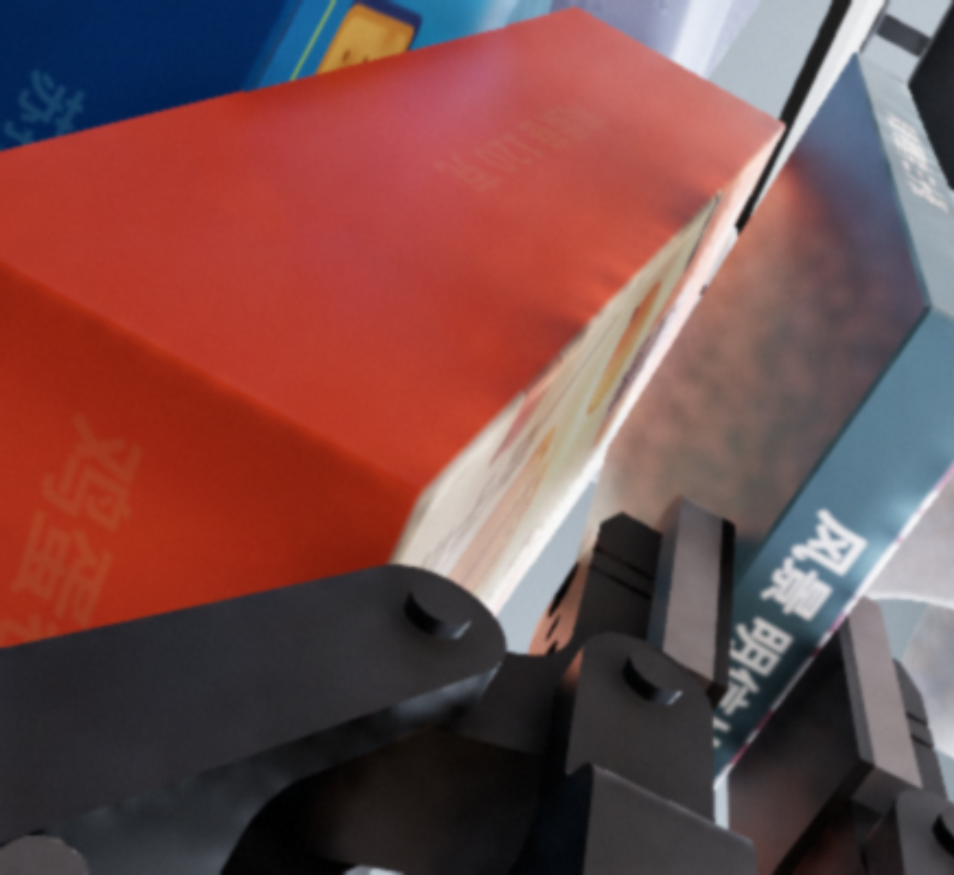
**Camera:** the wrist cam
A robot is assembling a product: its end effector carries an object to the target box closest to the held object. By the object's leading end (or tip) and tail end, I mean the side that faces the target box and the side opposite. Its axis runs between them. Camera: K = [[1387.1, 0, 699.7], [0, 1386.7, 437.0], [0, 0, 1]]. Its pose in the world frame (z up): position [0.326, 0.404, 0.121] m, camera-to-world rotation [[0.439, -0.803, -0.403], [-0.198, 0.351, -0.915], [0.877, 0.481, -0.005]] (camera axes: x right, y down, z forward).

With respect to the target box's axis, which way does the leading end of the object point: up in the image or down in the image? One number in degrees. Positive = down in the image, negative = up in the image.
-0.3
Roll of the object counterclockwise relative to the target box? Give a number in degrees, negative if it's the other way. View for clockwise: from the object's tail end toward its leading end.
-1.0
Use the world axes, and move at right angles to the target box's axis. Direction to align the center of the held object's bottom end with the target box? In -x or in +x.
-x
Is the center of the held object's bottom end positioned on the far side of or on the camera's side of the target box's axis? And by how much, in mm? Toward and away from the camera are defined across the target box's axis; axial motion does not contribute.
Hard to tell from this view: somewhere between 40 mm to the camera's side and 21 mm to the camera's side. A closer look or another angle would help.
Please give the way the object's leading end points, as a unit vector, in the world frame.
[0.08, 0.15, -0.99]
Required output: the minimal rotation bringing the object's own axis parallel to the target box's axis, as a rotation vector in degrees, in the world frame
[-9, 4, 0]
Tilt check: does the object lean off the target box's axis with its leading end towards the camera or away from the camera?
towards
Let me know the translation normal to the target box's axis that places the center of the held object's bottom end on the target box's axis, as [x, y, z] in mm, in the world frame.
[-26.0, -20.5, 0.0]
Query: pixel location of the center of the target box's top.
x=580, y=444
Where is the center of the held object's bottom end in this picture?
x=702, y=405
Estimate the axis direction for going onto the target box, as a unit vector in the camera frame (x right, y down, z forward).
[-0.88, -0.48, 0.00]
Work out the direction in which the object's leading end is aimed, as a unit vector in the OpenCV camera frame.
[-0.86, -0.48, -0.17]
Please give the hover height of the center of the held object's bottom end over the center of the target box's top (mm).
16
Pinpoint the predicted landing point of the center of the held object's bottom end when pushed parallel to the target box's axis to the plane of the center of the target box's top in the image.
x=611, y=355
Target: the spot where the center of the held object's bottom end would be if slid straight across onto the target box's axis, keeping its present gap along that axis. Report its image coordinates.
x=659, y=487
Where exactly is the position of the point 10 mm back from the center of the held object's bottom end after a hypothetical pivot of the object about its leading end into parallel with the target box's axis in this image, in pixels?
x=759, y=436
